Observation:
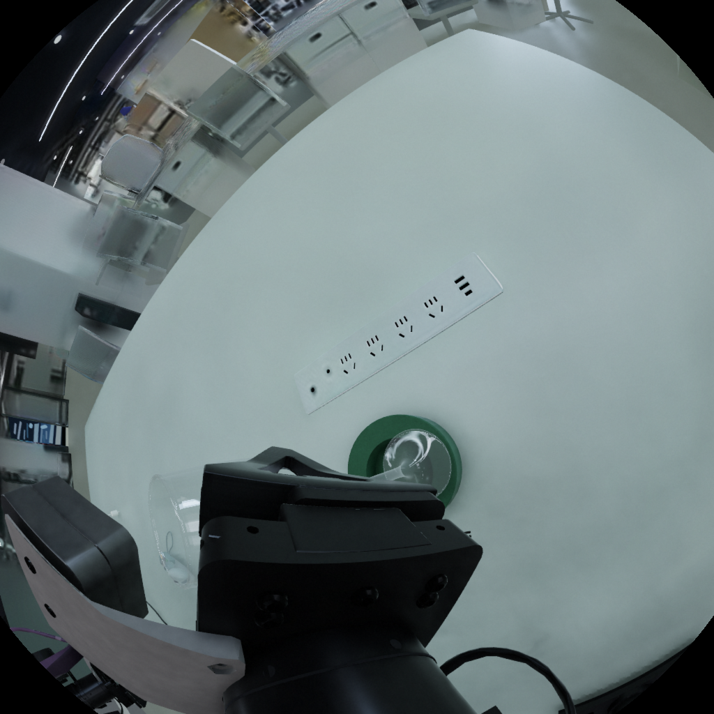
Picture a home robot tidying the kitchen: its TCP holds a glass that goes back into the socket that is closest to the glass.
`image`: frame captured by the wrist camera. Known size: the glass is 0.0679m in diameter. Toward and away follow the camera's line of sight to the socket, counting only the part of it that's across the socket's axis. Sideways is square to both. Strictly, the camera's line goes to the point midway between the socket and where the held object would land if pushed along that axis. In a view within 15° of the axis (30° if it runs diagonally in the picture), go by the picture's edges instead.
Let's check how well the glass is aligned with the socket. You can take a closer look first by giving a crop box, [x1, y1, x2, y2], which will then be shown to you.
[310, 320, 530, 540]
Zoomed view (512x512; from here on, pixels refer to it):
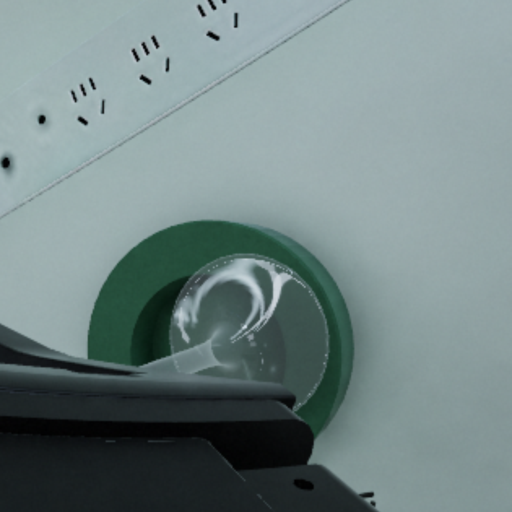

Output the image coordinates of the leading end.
[247, 339]

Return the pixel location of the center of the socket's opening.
[204, 356]

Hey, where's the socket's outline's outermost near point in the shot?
[280, 328]

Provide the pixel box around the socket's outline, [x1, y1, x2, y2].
[130, 273, 285, 436]

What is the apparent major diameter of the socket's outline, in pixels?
164 px

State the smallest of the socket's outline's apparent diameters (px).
153 px

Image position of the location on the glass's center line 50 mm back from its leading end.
[179, 365]

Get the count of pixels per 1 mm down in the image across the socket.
2.2

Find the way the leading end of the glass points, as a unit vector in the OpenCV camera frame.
[0.61, 0.13, 0.78]

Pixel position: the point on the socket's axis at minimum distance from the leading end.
[180, 365]

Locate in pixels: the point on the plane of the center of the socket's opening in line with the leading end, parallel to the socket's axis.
[267, 332]

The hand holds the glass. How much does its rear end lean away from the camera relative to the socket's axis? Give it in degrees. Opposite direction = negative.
8

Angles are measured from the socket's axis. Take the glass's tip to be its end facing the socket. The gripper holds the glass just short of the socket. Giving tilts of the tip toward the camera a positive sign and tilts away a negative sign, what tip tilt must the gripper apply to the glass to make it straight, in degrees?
-8°

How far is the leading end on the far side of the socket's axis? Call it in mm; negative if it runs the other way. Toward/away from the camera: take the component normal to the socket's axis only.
-30.8

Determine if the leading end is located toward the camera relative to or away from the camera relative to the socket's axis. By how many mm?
Toward, 30.8 mm
